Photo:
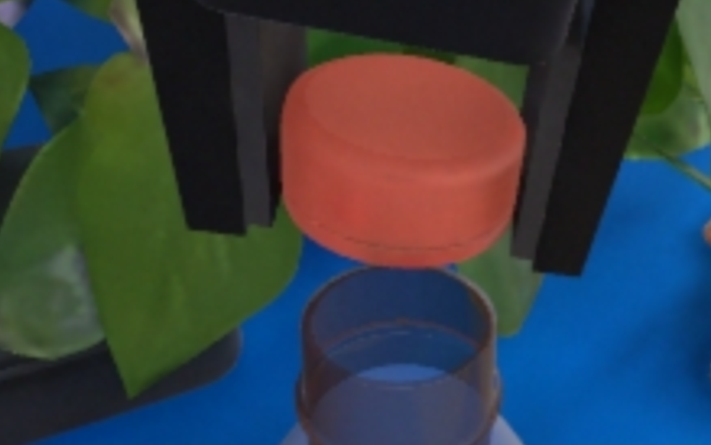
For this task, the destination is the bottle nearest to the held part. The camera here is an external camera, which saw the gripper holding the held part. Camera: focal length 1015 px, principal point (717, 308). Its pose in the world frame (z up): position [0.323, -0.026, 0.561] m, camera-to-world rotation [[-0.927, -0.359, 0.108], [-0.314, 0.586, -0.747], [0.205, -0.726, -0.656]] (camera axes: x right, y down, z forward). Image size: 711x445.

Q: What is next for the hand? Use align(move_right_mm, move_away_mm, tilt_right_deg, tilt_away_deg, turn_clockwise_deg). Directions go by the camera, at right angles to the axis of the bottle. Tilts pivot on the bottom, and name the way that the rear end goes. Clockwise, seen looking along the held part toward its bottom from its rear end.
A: align(0.0, -11.6, -4, -2, 0)

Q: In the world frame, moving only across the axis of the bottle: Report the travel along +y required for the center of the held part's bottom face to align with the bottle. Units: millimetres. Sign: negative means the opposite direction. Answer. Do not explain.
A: 9.9

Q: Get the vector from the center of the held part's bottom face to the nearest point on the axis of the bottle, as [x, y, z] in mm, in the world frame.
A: [-6.0, 9.9, 0.0]

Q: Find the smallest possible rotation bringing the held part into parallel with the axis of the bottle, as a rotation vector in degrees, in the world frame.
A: [-4, 2, 0]

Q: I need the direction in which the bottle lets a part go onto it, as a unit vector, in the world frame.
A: [0.00, 0.00, -1.00]

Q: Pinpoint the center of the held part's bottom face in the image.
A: (401, 201)

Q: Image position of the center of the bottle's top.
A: (401, 320)

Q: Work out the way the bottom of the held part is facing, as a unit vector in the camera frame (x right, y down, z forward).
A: [-0.26, 0.75, 0.61]

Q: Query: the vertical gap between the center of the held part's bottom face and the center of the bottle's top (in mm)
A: 11.3 mm

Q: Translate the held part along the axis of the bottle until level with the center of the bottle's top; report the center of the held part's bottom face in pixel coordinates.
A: (401, 264)
